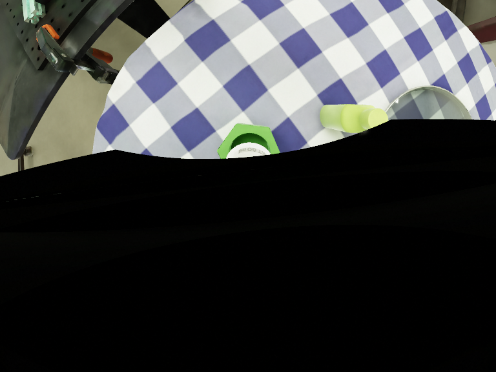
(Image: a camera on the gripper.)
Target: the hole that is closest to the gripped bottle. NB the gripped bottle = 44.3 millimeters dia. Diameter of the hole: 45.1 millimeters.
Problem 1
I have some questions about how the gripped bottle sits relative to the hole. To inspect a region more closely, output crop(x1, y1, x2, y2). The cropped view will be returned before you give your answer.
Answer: crop(190, 100, 290, 200)
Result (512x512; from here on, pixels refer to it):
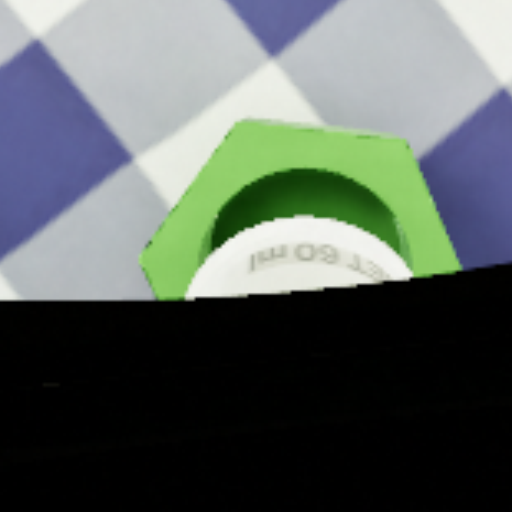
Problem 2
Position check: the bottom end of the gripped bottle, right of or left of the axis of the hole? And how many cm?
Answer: left, 0.02 cm
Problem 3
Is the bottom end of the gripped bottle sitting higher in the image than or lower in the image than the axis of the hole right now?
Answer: lower
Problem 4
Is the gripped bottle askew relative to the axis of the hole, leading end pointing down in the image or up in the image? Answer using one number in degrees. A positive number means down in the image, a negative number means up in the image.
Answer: -14
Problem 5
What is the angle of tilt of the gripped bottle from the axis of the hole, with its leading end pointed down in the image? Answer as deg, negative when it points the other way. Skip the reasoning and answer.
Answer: -14
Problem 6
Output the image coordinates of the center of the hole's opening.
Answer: (305, 276)
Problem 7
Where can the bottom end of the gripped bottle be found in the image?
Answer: (303, 333)
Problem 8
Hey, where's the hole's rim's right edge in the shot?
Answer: (413, 276)
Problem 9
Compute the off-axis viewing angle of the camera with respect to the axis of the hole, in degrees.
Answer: 8°
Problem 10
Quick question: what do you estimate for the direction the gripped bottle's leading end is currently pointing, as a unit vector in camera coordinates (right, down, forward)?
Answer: [-0.01, -0.49, 0.87]
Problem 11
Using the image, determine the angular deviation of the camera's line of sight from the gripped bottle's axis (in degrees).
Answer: 25°
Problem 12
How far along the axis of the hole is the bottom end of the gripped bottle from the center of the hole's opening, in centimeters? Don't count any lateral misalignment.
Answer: Unclear when looking along the axis: about 2.00 to 4.80 cm. A side view would settle it.
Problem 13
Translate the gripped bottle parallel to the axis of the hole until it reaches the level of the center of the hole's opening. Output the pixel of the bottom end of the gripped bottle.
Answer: (303, 298)
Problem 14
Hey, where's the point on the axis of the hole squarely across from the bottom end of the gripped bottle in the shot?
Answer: (305, 307)
